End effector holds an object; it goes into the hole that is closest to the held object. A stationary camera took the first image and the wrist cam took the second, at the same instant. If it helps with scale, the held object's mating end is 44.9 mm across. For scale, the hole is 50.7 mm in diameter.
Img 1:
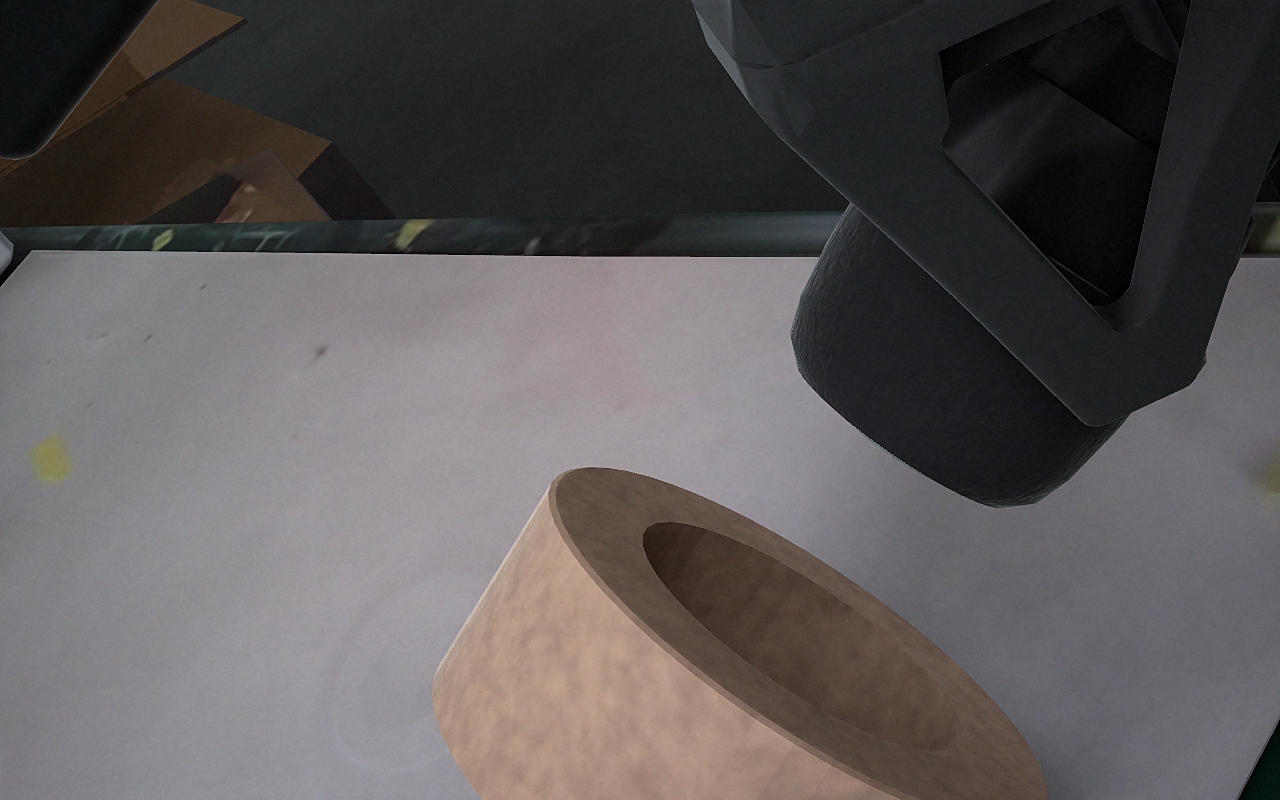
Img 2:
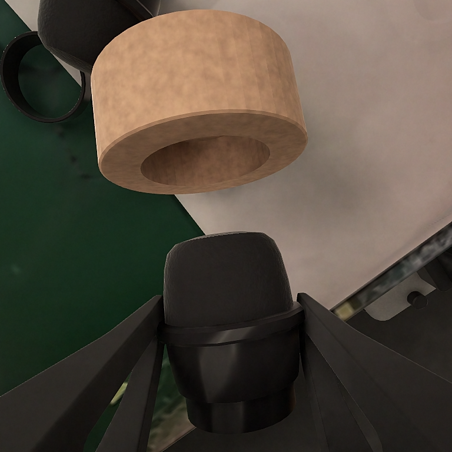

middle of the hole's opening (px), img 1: (802, 631)
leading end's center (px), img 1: (892, 444)
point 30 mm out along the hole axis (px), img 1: (923, 449)
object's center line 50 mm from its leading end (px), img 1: (1117, 125)
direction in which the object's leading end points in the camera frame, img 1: [-0.54, 0.81, 0.23]
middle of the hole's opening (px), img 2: (206, 165)
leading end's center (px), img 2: (219, 234)
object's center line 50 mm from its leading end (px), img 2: (237, 376)
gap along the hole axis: 29 mm
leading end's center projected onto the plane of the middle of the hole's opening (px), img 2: (208, 161)
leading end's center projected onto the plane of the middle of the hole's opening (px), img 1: (777, 618)

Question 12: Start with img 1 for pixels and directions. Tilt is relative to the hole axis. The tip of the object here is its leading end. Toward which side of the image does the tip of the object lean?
Left

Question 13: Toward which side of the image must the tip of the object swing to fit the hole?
Right

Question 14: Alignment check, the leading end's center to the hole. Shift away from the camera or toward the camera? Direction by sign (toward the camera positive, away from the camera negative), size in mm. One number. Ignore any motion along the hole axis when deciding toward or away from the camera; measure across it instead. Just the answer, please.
-2

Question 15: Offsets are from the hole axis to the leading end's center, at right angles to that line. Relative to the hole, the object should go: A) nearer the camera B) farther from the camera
B

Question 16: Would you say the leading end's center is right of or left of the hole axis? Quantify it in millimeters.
left, 4 mm

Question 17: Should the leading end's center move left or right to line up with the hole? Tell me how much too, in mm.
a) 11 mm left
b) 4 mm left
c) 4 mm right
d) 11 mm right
c
